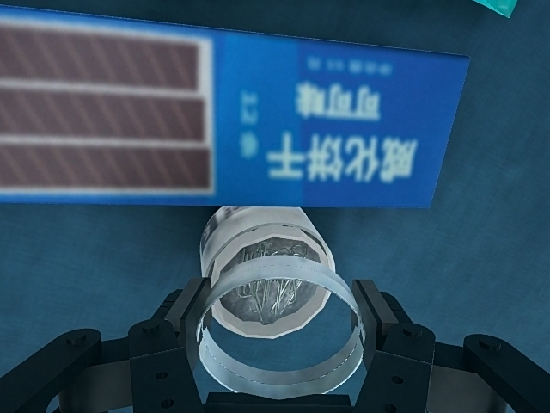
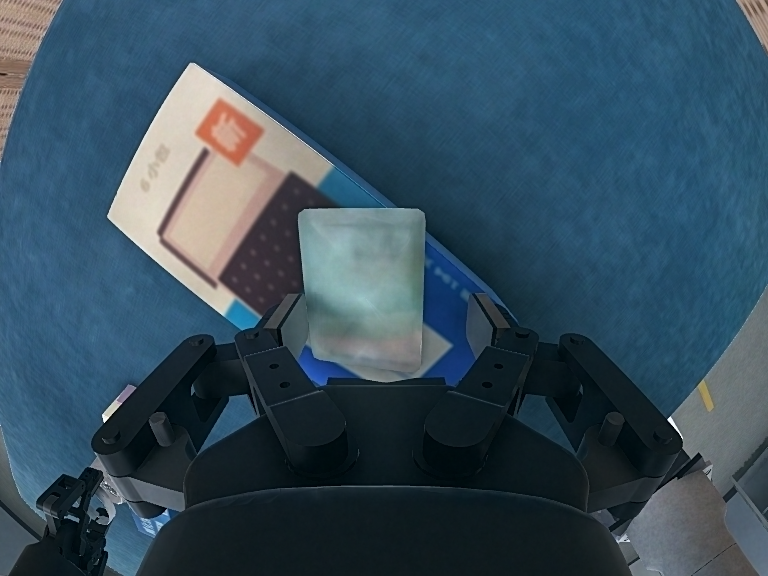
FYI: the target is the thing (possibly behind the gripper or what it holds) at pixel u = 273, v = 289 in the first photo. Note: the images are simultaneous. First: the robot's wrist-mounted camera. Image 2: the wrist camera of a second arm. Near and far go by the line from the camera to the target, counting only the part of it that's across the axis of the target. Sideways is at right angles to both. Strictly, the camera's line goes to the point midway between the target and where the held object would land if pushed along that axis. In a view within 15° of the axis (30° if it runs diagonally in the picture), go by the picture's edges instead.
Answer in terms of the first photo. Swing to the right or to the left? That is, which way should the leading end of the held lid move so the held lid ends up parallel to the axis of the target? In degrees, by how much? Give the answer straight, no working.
14° left
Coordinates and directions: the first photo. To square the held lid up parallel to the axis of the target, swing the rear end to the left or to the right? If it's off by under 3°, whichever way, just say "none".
right
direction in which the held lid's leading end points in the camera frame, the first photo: [0.02, -0.45, 0.89]
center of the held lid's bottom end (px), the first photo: [280, 318]
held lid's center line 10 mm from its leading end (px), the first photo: [280, 338]
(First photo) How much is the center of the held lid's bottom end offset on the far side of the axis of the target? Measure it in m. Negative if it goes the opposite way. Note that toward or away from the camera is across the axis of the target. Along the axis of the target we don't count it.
0.0024
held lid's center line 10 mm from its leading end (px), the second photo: [91, 502]
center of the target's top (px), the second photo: [104, 489]
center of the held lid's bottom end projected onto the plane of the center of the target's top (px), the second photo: [102, 488]
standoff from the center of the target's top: 0.0148 m
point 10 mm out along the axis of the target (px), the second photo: [100, 495]
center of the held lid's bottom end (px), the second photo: [96, 497]
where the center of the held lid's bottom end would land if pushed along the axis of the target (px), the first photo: [272, 295]
